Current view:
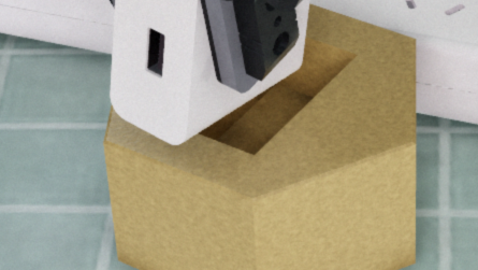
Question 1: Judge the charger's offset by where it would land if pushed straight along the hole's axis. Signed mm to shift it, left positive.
-15.6 mm
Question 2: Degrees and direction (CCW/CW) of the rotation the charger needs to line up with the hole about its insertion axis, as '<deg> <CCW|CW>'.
4.0 CCW
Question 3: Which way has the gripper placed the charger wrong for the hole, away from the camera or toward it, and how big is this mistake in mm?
Toward the camera, 15.2 mm.
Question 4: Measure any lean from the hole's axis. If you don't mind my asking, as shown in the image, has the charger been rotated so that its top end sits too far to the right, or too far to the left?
Its top end sits 8.1° too far to the right.
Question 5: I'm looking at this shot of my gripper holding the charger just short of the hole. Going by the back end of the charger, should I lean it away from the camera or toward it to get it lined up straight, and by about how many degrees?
Toward the camera, 3.4°
